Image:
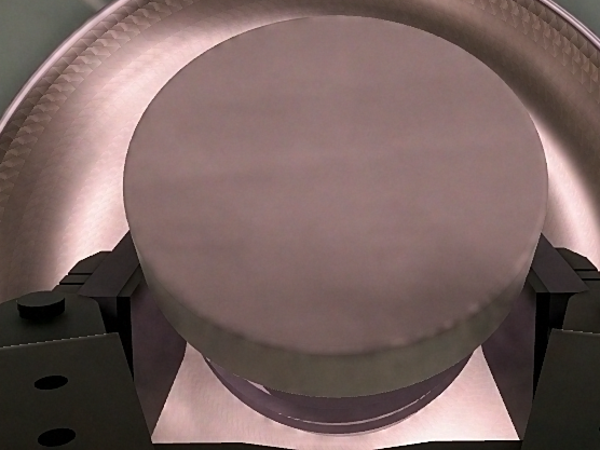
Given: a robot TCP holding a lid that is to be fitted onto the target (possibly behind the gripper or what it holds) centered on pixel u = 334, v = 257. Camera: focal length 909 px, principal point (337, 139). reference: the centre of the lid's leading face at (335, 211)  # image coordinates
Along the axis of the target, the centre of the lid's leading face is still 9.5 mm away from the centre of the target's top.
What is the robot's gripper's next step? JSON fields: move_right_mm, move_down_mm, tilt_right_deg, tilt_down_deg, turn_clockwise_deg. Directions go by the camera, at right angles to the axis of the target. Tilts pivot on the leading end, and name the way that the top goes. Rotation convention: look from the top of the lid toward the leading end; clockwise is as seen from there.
{"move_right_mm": -0.4, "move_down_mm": 4.3, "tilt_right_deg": -1, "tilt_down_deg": 20, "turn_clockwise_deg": 0}
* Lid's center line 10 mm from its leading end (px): (335, 165)
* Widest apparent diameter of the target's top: 320 px
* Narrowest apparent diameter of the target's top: 311 px
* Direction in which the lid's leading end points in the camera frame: [0.00, 0.64, 0.77]
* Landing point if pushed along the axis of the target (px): (337, 228)
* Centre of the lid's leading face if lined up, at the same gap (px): (332, 242)
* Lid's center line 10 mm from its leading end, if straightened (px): (334, 190)
